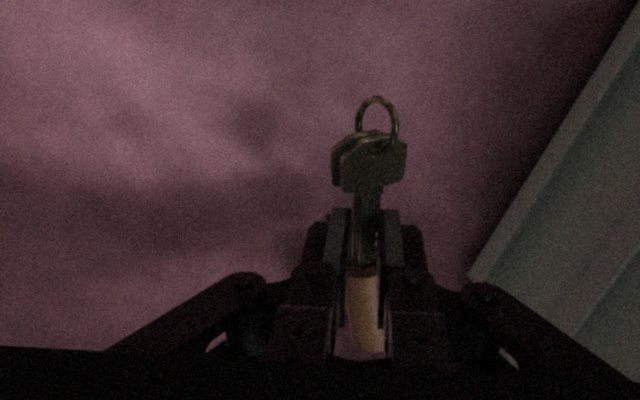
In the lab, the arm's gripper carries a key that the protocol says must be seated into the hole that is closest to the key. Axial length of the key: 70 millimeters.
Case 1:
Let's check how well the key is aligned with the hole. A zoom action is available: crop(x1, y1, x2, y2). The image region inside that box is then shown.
crop(310, 170, 430, 290)
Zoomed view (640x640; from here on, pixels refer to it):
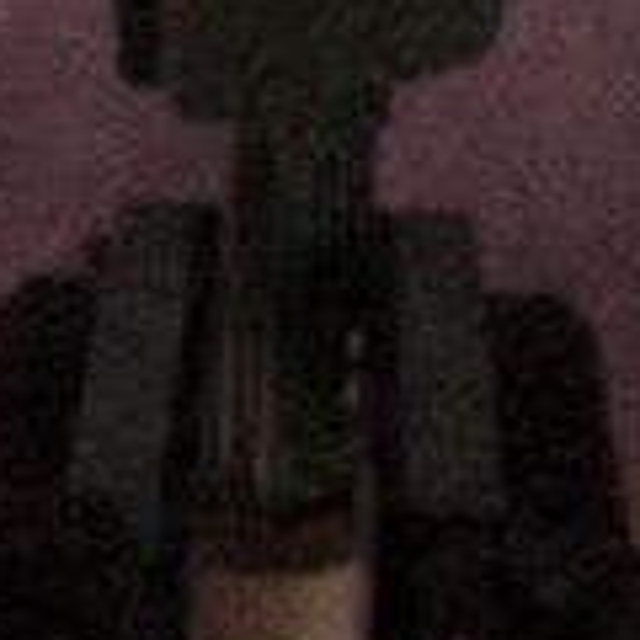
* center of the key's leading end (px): (282, 472)
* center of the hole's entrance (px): (296, 491)
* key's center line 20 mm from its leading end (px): (290, 286)
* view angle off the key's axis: 36 deg
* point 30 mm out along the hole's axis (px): (245, 115)
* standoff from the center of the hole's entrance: 4.2 mm
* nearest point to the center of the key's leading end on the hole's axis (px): (289, 442)
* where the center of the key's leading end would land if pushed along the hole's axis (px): (289, 521)
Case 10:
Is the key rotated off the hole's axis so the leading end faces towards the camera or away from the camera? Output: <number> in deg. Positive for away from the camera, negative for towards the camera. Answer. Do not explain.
20
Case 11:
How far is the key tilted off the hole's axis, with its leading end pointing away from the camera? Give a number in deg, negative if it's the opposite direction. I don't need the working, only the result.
20
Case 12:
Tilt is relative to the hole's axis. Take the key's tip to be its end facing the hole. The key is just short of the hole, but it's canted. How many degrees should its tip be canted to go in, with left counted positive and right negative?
-6°
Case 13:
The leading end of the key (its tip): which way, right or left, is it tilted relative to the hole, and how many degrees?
Left, 6°
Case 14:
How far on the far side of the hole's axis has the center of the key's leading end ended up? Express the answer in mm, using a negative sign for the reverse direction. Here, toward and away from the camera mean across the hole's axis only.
-3.4
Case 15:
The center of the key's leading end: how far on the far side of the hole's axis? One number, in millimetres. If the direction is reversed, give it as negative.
-3.4
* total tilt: 21 deg
